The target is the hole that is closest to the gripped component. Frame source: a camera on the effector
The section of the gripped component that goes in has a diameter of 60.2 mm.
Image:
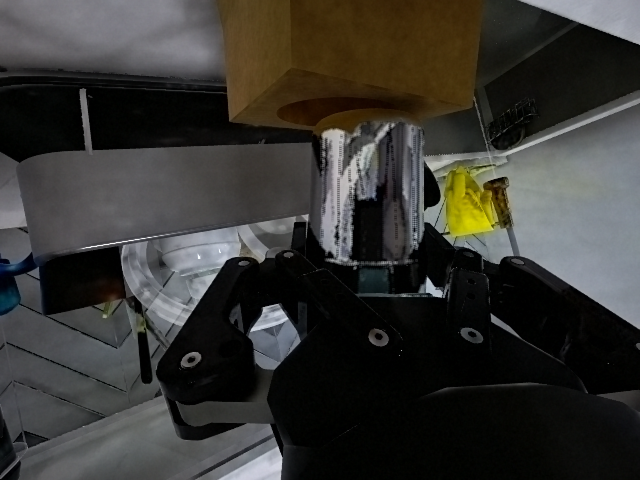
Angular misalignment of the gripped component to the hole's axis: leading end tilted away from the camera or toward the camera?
Away

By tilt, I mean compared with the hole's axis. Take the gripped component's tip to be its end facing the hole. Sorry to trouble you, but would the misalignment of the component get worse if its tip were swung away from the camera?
Yes
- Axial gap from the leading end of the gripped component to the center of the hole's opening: 4.8 mm
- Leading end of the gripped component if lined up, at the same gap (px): (337, 124)
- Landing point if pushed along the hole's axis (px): (366, 114)
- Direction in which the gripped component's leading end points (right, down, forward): [0.00, -0.99, -0.13]
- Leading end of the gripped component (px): (366, 123)
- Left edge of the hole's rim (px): (278, 117)

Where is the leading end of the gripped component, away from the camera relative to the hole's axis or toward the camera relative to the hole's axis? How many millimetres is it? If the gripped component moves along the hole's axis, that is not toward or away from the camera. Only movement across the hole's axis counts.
Hard to tell from this view: probably between 2.0 mm toward and 8.0 mm away. I'd look again from closer, or from another side.
